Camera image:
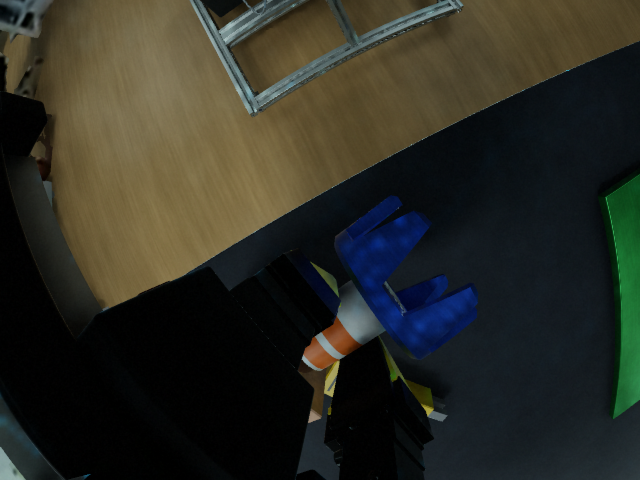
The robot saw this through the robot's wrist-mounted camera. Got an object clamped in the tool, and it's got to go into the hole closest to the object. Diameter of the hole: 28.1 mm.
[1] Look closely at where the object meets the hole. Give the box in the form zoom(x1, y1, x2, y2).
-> zoom(210, 180, 510, 480)
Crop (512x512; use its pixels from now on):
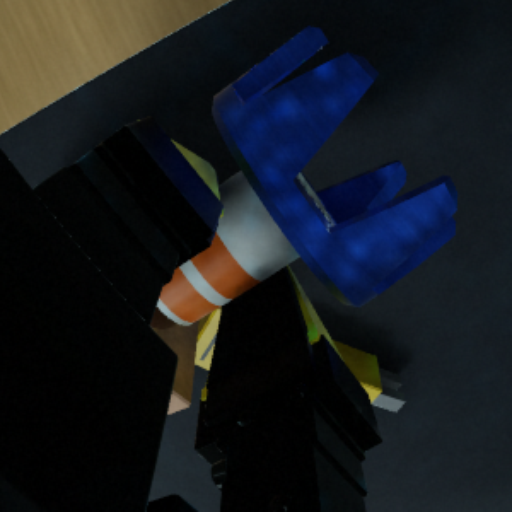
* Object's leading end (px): (163, 283)
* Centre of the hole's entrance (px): (145, 277)
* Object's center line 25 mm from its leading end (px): (249, 227)
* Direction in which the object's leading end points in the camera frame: [-0.79, 0.59, 0.14]
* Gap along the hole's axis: 4.3 mm
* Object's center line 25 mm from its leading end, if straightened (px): (248, 233)
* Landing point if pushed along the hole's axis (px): (150, 290)

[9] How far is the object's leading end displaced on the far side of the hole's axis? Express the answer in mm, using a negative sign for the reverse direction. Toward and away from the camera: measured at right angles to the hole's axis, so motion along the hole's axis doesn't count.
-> -1.2

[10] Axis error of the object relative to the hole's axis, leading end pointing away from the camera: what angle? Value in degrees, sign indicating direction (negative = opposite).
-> -8

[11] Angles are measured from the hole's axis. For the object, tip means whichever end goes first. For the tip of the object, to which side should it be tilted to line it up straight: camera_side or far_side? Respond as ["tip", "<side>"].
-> ["tip", "far_side"]
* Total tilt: 8°
